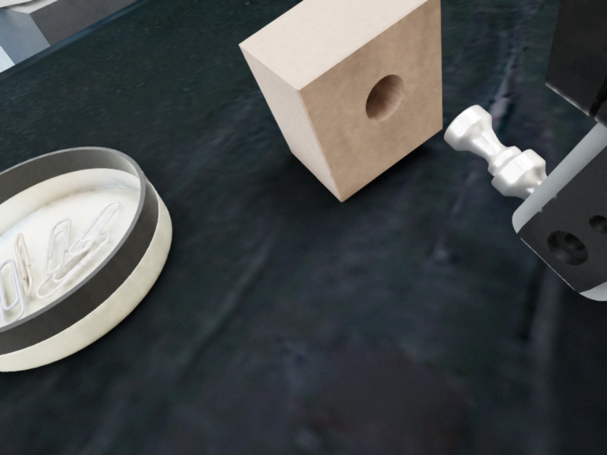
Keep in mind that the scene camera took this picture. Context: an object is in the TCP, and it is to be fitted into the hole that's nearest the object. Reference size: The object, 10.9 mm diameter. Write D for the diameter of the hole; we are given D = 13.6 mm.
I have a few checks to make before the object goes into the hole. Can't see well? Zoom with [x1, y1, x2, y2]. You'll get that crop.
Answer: [347, 0, 607, 260]
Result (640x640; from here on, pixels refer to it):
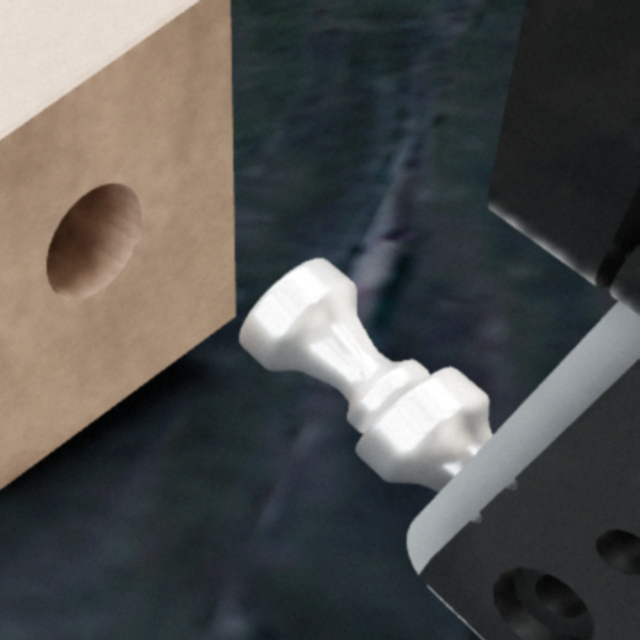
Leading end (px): [281, 302]
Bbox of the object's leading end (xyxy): [237, 256, 325, 345]
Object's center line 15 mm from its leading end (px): [392, 401]
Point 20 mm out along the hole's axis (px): [221, 323]
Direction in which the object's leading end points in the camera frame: [-0.53, -0.74, 0.40]
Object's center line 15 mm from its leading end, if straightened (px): [406, 374]
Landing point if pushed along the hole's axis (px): [140, 221]

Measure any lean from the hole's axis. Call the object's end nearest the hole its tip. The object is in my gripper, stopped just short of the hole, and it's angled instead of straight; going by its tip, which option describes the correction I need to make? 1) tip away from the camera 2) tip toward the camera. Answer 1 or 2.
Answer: 1

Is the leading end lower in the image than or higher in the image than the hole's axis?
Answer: Higher

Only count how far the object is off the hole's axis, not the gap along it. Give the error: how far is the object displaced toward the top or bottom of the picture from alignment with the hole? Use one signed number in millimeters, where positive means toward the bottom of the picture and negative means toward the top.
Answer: -4.5 mm

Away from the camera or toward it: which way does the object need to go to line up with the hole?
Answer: toward

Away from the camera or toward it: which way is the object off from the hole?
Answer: away
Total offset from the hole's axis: 6.6 mm
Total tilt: 14°
